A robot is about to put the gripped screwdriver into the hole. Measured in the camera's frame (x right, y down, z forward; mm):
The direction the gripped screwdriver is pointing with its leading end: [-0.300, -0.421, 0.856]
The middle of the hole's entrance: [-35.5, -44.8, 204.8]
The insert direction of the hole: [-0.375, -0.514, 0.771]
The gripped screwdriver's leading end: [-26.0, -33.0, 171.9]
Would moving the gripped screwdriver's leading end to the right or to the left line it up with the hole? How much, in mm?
right, 4.0 mm

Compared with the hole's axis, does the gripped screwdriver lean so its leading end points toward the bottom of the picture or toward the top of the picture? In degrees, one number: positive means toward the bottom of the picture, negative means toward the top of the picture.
7

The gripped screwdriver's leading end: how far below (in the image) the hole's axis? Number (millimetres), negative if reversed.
-8.4

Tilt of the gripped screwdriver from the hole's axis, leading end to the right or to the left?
right
